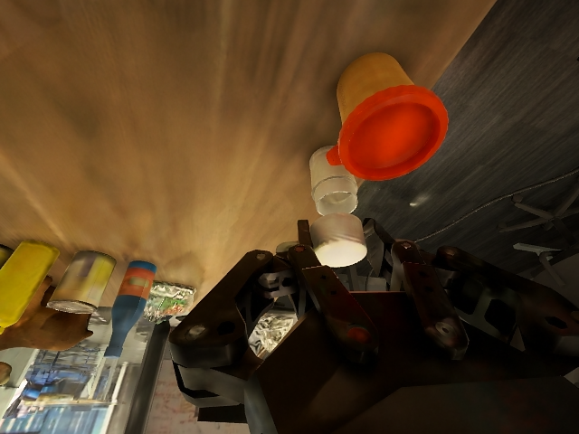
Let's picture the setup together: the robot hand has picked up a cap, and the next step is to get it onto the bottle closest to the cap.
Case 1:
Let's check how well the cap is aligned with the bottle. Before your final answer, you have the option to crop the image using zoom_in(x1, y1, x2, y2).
zoom_in(270, 150, 390, 270)
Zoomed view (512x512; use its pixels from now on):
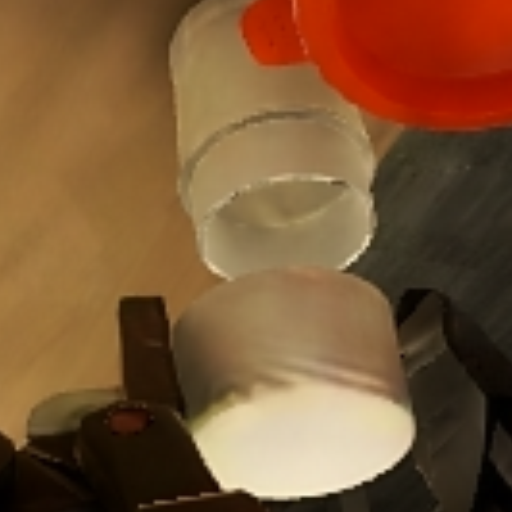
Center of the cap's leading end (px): (280, 333)
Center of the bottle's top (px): (286, 235)
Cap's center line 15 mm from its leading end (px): (294, 420)
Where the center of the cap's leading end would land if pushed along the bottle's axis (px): (262, 220)
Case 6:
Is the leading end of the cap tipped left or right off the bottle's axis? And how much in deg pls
0°
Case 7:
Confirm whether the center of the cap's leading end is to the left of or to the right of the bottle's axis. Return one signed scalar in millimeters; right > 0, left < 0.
-3
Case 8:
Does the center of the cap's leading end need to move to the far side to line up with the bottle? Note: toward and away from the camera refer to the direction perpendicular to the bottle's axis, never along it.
Yes
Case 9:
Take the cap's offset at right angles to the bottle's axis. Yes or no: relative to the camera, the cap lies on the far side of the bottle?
No
